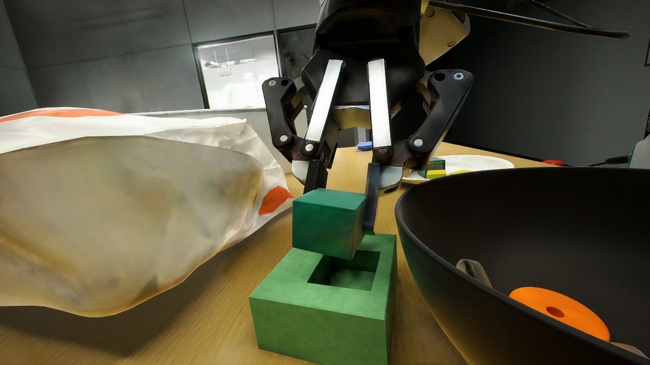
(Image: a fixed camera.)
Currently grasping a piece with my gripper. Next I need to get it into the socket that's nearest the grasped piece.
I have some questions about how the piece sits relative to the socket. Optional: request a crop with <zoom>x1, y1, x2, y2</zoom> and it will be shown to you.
<zoom>250, 180, 420, 350</zoom>
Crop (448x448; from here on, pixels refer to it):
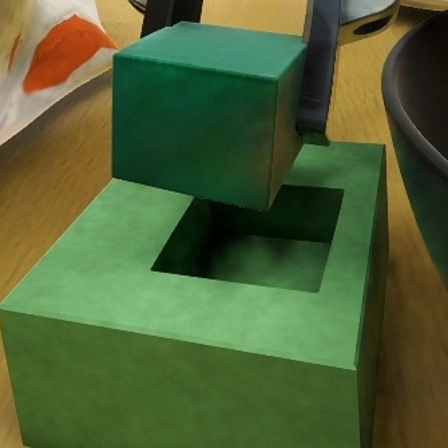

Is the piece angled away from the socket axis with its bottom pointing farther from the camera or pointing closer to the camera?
Closer

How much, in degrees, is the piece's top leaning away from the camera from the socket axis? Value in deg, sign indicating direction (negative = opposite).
3

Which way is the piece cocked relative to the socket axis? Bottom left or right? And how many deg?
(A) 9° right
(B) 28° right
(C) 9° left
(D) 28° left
C

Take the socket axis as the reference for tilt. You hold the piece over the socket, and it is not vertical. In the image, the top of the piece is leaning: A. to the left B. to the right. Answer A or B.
B

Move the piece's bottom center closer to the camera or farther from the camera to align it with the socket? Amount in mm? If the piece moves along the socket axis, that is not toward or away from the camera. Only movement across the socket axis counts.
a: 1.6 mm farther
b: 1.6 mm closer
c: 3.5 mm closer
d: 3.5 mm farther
a
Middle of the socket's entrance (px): (254, 226)
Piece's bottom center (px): (214, 159)
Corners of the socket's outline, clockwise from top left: (206, 178), (345, 189), (321, 294), (147, 270)
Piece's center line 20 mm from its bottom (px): (221, 65)
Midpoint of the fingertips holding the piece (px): (232, 130)
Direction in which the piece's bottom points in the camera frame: [-0.06, 0.98, 0.18]
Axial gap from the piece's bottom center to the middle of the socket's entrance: 17.0 mm
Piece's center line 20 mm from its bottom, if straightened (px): (205, 66)
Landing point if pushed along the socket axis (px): (222, 233)
